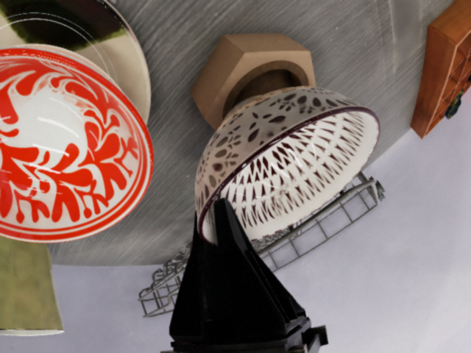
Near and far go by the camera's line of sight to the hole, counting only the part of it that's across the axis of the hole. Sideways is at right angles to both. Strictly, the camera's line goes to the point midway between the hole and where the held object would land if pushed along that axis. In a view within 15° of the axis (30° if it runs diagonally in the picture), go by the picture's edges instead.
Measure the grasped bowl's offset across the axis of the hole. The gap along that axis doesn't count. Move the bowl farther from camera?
No
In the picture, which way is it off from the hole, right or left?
left
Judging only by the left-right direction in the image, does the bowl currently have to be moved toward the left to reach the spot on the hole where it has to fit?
No
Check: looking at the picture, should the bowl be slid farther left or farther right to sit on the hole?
Farther right
